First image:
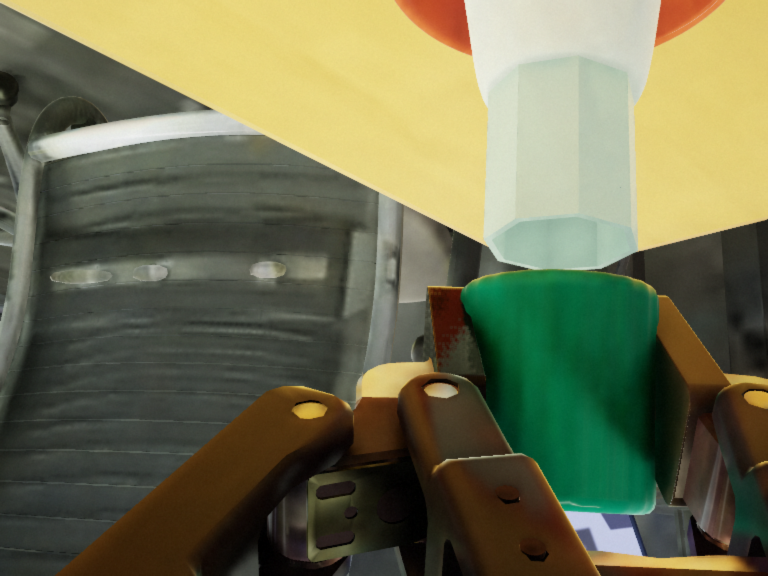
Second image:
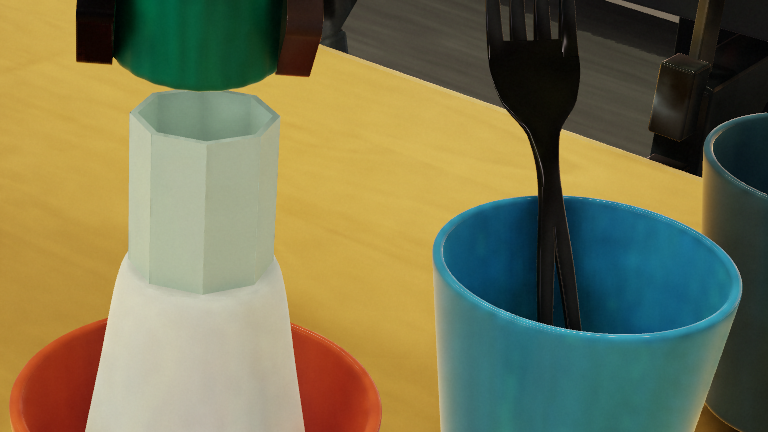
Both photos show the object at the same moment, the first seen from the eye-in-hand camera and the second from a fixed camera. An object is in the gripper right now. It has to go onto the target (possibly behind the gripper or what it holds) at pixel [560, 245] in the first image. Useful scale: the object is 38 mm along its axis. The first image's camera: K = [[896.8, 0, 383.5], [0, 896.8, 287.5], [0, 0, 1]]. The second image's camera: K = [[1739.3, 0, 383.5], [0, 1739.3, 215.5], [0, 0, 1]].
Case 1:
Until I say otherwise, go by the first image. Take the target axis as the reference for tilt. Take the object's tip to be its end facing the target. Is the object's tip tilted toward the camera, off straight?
Yes.
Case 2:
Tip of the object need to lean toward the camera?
No
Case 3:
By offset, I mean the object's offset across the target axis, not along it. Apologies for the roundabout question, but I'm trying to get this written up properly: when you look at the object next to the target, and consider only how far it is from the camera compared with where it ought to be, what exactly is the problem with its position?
It's too close to the camera
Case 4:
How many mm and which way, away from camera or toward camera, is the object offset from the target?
5.6 mm toward the camera.
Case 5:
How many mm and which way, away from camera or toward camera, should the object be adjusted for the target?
5.6 mm away from the camera.
